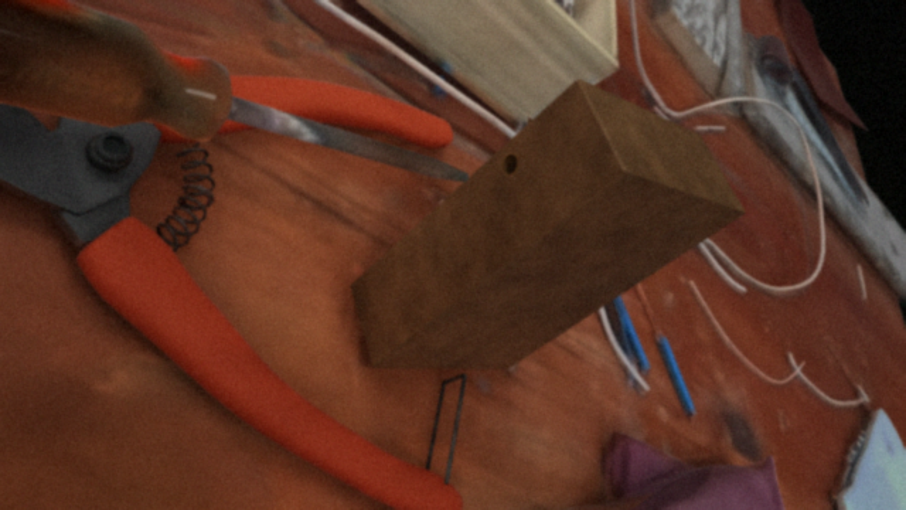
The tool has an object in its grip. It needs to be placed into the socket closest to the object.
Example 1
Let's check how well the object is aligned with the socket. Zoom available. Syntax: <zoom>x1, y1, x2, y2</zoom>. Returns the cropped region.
<zoom>330, 90, 530, 290</zoom>
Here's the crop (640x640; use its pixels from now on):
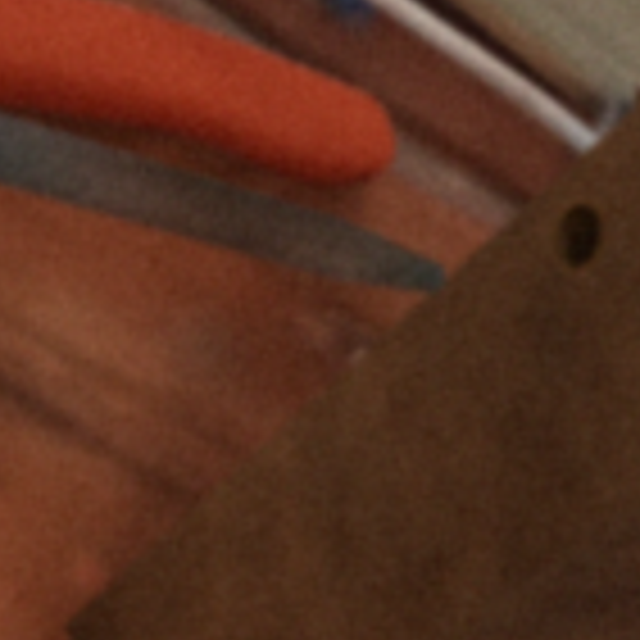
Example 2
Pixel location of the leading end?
(433, 277)
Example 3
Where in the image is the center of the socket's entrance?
(578, 235)
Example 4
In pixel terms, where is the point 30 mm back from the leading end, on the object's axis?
(130, 191)
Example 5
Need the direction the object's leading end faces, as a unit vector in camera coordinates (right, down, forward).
[0.69, 0.12, 0.71]
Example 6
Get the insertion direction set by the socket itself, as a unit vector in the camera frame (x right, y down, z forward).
[0.71, 0.11, 0.70]
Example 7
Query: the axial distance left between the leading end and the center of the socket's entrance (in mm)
15 mm
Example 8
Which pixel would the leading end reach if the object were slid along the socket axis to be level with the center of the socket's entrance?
(562, 311)
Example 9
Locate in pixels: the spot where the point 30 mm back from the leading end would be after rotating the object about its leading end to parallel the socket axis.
(122, 196)
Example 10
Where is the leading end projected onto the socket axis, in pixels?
(450, 197)
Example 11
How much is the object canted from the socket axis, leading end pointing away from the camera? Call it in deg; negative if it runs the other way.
1
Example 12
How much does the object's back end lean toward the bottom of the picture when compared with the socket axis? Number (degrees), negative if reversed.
-1
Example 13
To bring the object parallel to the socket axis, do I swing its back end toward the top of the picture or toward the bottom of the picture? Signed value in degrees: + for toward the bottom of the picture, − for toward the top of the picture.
1
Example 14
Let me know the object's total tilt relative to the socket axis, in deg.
2°
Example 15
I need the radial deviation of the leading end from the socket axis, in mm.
6 mm
